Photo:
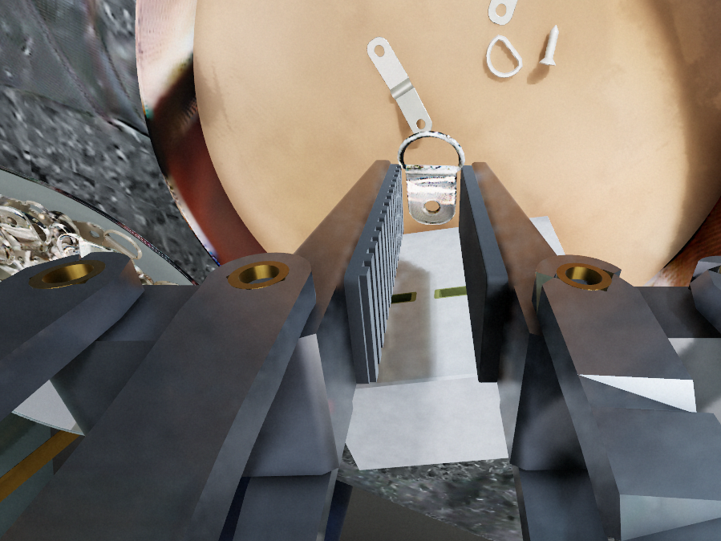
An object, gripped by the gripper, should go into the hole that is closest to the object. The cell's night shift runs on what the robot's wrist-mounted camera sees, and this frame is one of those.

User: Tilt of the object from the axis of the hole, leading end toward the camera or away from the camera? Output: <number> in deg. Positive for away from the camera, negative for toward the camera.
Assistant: 13.1
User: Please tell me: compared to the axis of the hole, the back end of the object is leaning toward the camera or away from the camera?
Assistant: toward
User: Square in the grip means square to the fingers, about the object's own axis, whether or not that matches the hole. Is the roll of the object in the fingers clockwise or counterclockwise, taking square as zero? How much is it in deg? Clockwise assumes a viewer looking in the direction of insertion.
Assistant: 2.9° clockwise
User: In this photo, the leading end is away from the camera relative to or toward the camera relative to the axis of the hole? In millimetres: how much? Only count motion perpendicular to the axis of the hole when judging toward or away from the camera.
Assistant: 1 mm away
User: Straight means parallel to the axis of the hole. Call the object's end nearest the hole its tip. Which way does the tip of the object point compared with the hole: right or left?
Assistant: Left
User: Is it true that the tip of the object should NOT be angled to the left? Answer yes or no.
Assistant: yes
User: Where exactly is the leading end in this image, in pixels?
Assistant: (432, 224)
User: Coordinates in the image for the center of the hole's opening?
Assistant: (462, 290)
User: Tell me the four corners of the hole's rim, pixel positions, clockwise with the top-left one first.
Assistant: (439, 289), (485, 284), (486, 292), (438, 297)
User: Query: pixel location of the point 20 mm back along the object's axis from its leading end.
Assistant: (431, 167)
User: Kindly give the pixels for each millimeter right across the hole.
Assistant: 2.9
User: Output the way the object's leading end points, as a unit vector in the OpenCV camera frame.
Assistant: [-0.03, 0.71, 0.70]
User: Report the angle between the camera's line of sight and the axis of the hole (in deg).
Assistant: 53.5
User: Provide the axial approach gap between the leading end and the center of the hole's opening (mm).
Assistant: 27
